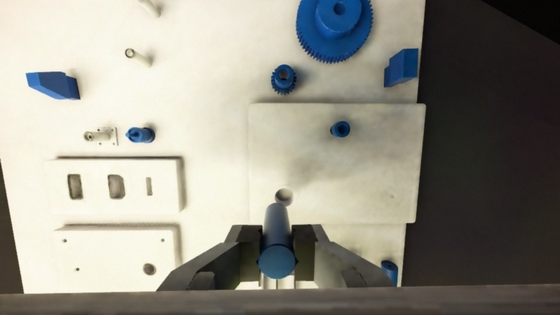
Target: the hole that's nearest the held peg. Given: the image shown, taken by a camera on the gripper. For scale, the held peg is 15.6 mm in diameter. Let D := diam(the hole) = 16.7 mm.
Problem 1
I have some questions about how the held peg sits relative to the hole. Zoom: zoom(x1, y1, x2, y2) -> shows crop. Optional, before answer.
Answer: zoom(240, 160, 360, 280)
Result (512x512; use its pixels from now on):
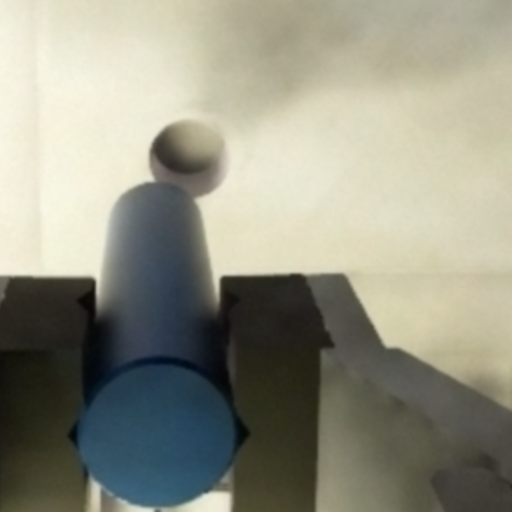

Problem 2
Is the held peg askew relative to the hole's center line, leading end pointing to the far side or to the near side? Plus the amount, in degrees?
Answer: 1° to the far side
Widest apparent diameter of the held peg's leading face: 97 px
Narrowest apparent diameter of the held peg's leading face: 93 px
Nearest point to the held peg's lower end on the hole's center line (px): (197, 227)
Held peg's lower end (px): (155, 227)
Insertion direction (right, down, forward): [-0.01, -0.11, 0.99]
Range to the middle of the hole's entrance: 15.7 cm
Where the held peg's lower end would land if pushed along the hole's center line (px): (157, 158)
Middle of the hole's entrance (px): (190, 158)
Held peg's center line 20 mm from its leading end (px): (156, 287)
